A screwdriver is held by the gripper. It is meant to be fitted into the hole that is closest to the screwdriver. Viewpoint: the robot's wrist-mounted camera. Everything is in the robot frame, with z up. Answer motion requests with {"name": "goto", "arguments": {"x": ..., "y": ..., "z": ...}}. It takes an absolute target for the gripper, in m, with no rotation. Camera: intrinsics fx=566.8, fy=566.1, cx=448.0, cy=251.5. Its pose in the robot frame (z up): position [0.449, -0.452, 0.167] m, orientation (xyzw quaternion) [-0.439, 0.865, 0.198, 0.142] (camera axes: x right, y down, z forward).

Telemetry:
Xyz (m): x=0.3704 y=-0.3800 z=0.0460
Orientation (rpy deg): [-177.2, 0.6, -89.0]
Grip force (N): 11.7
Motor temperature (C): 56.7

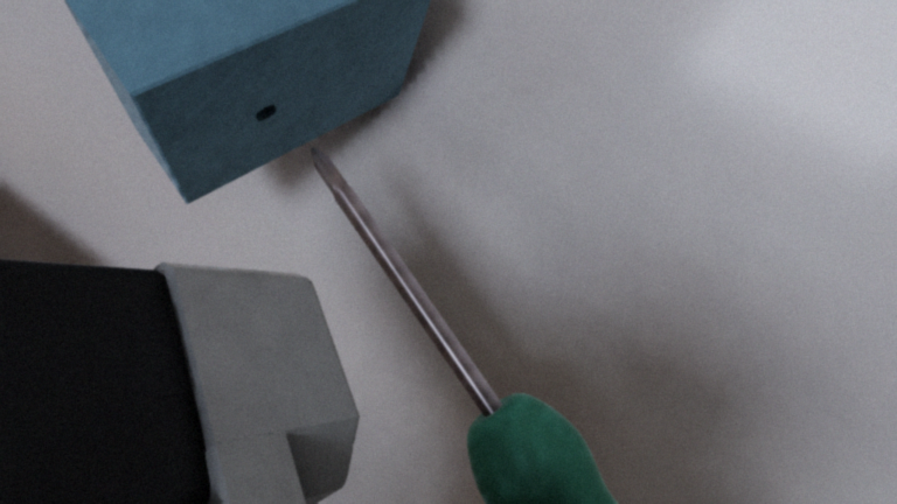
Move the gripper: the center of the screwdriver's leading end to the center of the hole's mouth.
{"name": "goto", "arguments": {"x": 0.3851, "y": -0.3750, "z": 0.0461}}

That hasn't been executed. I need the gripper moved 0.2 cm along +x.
{"name": "goto", "arguments": {"x": 0.3724, "y": -0.3800, "z": 0.0460}}

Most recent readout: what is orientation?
[-177.2, 0.6, -89.0]
